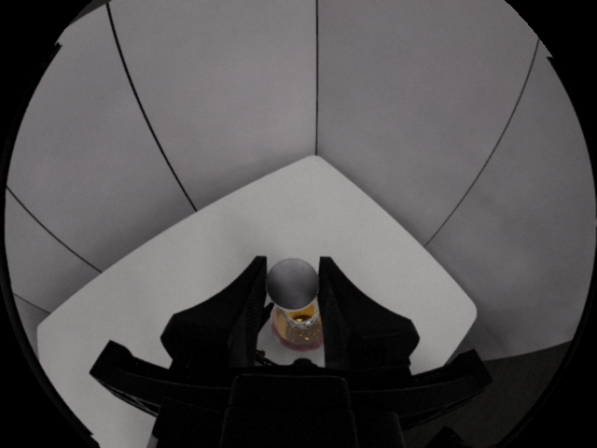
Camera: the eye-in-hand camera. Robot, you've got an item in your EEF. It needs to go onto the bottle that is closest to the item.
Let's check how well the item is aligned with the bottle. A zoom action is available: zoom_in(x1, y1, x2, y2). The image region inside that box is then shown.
zoom_in(240, 260, 340, 360)
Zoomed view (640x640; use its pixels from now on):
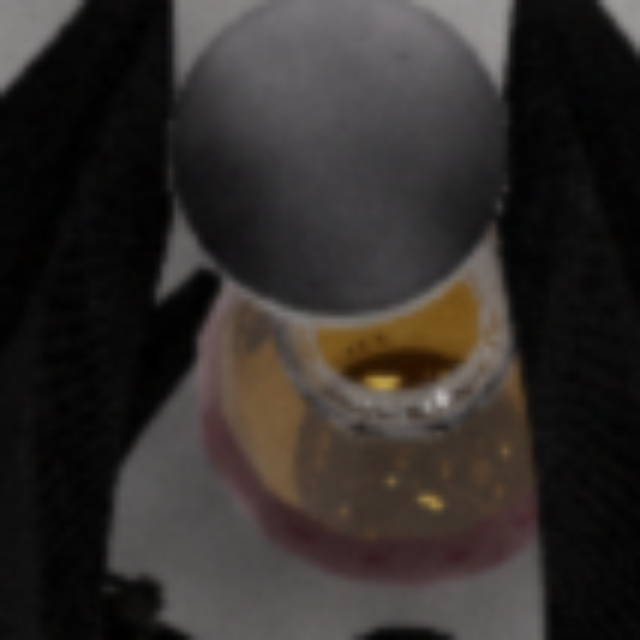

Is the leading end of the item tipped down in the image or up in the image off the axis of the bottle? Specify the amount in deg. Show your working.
Leading end at (341, 171)
10 mm back along its center line: (338, 149)
If it were straight, that would be at (334, 137)
The difference has a component of 12.0 px down in the image
At about 10.56 px/mm, that's 12.0 / 10.56 = 1.1 mm
Its upper end leans asin(1.1 / 10) = 6° that way, so its leading end points up in the image
Final answer: 6 degrees up

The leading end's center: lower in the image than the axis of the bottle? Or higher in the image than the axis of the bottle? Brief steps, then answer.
Leading end at (341, 171), bottle at (395, 291)
Gap along the axis ≈ 26.2 mm
Pushed straight on, it lands at (355, 241)
Its miss has a component of 50.4 px up in the image
Scale that way ≈ 8.46 px/mm
Offset = 50.4 / 8.46 = 6.0 mm
Final answer: Higher

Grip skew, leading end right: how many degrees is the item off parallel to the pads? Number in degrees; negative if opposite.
2

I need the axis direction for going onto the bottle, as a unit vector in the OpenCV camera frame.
[0.04, 0.58, 0.82]

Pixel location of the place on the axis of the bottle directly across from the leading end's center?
(388, 230)

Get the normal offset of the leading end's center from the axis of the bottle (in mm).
7.4
